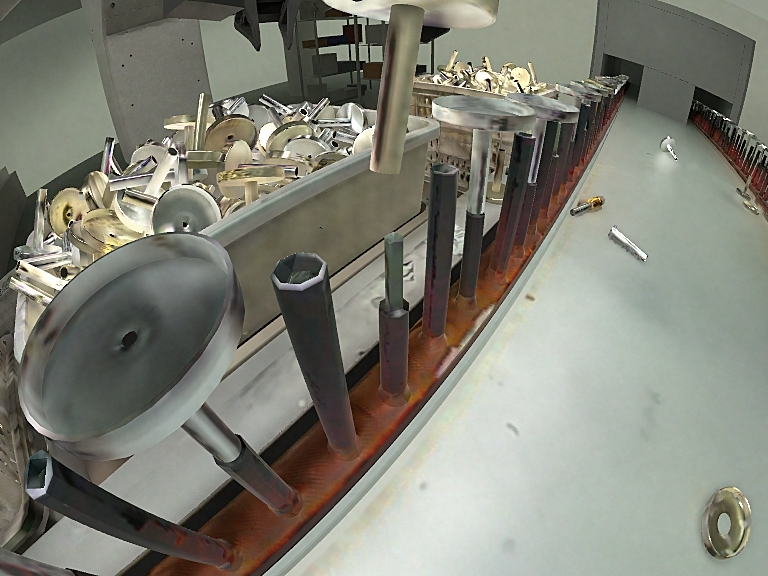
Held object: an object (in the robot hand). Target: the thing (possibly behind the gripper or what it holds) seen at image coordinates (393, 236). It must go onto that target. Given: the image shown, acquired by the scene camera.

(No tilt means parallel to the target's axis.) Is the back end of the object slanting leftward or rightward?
It slants rightward.

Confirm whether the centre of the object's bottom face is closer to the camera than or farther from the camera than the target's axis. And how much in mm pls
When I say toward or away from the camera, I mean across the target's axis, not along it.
8 mm farther

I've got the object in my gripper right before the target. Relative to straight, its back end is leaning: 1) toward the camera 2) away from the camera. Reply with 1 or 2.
2

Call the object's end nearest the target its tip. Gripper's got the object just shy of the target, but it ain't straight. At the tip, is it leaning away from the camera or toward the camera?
Toward
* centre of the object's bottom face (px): (384, 170)
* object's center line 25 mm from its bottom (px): (393, 109)
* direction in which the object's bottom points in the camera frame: [-0.13, 0.83, 0.54]
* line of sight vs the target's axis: 56 degrees
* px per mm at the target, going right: 2.4
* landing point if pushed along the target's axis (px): (386, 226)
